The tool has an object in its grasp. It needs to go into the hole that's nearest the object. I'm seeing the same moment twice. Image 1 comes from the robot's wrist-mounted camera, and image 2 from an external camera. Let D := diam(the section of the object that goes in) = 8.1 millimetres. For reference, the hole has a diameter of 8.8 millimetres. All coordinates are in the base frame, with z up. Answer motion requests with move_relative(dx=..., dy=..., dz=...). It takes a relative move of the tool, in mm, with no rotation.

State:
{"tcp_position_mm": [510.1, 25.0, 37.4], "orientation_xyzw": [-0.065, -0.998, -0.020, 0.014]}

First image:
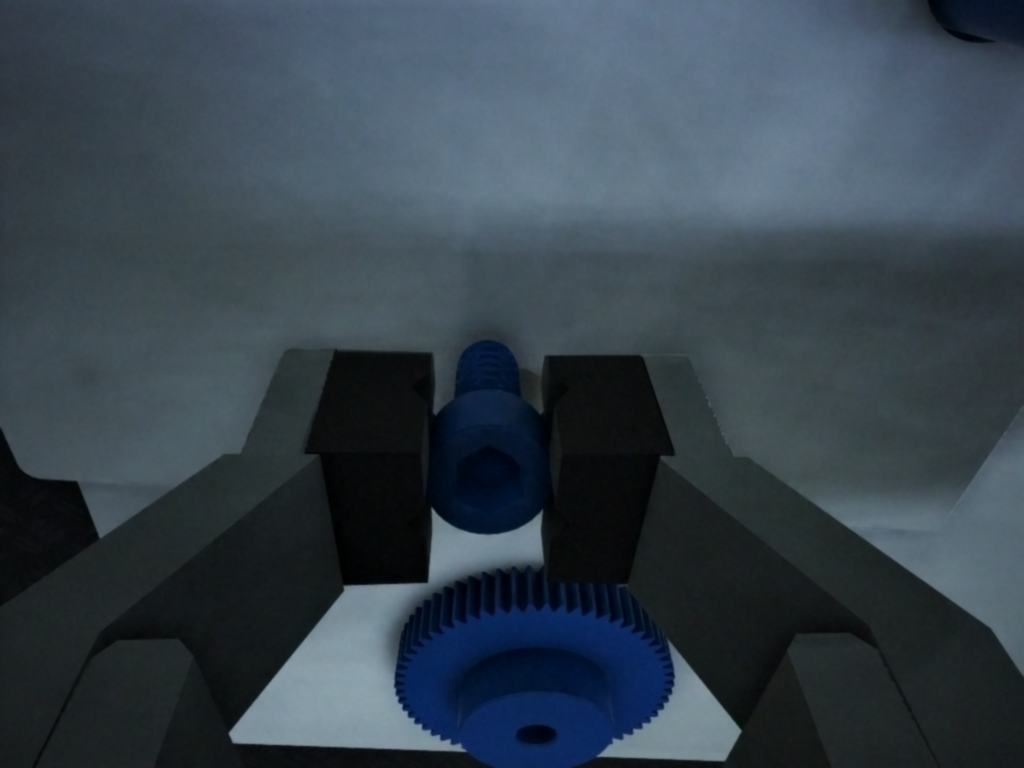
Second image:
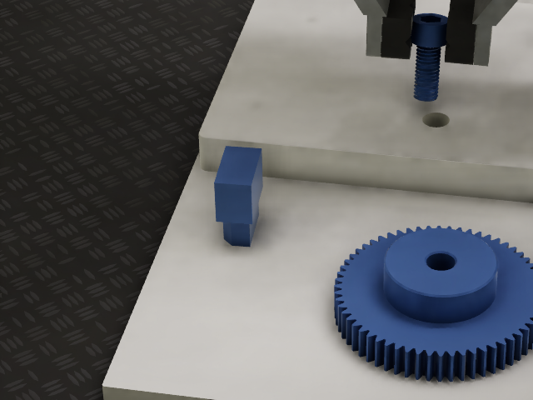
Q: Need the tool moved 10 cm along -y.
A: move_relative(dx=0.0, dy=-100.0, dz=0.0)
